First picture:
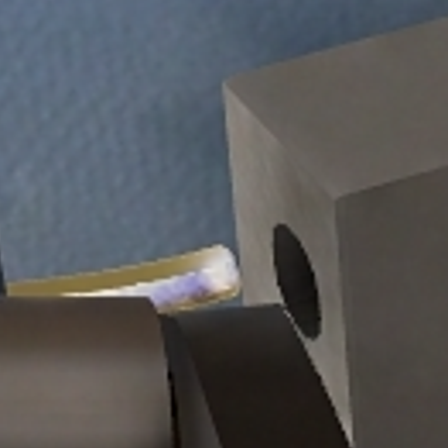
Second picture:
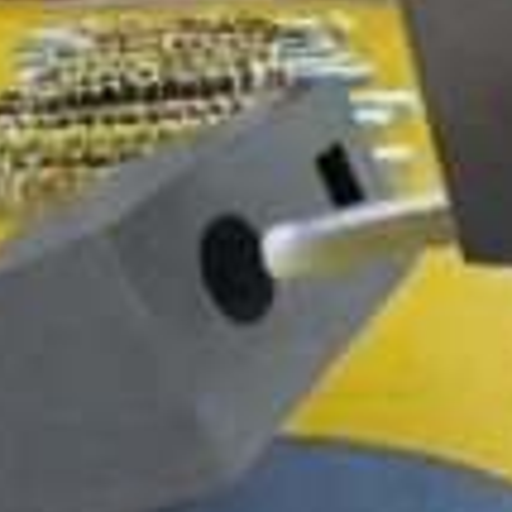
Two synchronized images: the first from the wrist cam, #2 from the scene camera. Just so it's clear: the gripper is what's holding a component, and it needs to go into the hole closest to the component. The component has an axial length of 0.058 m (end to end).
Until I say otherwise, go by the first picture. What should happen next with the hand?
Swing the component's tail end 8.1° down in the image, pivoting on its leading end. Move the component 2 mm down in the image and 2 mm farther from the camera. Then push it straight in.

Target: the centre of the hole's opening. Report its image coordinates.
(296, 281)

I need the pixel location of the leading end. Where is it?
(236, 270)

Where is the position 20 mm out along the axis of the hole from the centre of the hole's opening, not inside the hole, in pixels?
(17, 362)

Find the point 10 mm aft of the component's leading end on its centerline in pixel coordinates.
(90, 289)

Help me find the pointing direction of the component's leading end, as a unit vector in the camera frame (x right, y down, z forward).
[0.99, -0.10, 0.13]

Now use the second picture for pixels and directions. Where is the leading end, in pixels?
(271, 255)

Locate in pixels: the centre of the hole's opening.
(238, 269)

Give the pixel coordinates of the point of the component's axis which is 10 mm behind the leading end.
(412, 227)

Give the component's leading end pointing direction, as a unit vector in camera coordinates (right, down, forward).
[-0.88, 0.10, 0.46]

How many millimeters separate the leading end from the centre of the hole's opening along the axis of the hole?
4 mm

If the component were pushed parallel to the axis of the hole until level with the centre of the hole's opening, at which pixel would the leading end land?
(214, 275)

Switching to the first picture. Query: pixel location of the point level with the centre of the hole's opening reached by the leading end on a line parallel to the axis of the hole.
(298, 252)
